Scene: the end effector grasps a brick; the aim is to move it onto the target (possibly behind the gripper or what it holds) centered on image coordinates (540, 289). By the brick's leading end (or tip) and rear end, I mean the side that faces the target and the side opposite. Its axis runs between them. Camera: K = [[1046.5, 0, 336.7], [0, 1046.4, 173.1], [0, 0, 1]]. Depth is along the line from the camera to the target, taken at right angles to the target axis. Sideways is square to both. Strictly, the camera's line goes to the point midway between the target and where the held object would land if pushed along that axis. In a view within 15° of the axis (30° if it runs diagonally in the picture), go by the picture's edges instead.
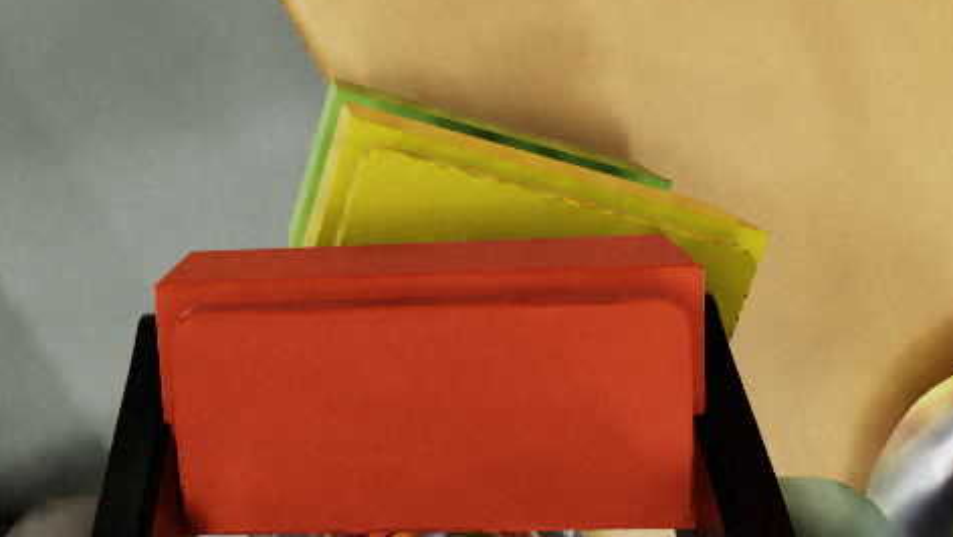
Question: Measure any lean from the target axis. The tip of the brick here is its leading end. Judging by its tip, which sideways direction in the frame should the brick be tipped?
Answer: Left

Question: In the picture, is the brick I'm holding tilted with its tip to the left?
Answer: No

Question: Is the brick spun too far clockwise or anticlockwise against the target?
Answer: anticlockwise

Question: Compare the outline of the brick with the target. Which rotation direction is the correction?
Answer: Clockwise

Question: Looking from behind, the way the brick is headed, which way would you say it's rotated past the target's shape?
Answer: Counterclockwise.

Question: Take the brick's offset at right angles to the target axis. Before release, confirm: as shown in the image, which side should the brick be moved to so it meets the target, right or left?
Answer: Right

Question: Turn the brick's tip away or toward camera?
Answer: toward
